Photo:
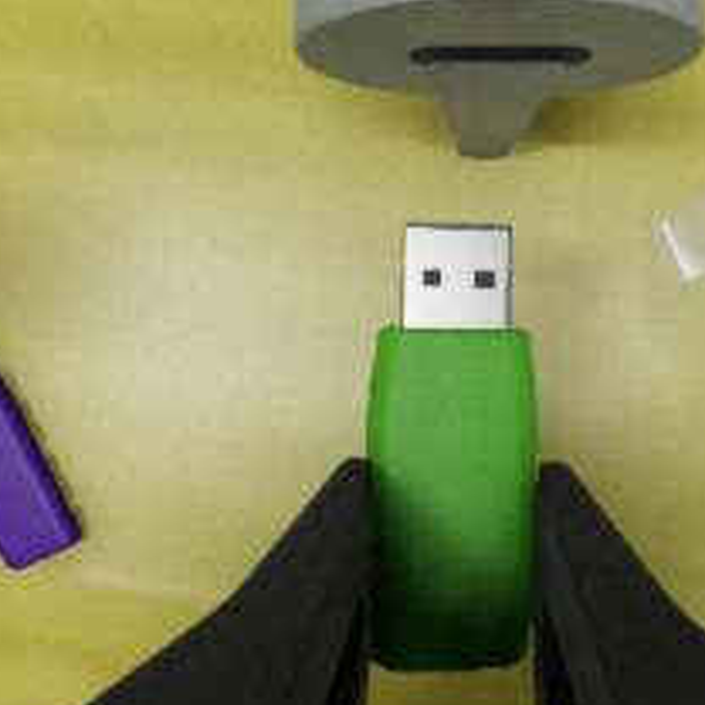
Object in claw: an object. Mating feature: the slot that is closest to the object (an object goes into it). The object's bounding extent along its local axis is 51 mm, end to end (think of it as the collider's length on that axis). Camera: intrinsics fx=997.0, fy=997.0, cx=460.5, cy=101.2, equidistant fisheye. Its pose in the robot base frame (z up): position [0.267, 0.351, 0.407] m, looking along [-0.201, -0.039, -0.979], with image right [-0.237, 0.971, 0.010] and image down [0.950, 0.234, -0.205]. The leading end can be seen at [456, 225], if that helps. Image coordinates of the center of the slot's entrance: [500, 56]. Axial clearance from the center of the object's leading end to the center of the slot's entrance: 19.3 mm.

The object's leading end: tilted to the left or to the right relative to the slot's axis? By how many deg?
1° right

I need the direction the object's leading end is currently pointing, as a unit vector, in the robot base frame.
[-0.98, -0.22, 0.00]

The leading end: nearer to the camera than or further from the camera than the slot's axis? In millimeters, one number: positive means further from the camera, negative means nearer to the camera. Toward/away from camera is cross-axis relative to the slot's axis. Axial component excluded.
0.0

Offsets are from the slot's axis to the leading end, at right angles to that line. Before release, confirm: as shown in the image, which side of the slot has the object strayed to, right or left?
Left

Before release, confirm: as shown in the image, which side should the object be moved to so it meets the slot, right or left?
Right

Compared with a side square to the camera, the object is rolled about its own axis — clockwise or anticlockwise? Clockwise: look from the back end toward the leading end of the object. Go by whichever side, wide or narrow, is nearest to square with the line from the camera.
Clockwise

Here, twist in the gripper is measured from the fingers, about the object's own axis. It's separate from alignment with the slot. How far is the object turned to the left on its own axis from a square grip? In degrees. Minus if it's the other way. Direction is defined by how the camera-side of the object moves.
-8

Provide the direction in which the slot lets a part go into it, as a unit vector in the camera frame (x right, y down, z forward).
[0.00, -0.98, 0.20]

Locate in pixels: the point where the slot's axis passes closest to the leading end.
[502, 224]

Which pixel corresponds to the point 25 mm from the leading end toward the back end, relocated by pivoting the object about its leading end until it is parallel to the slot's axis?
[457, 448]
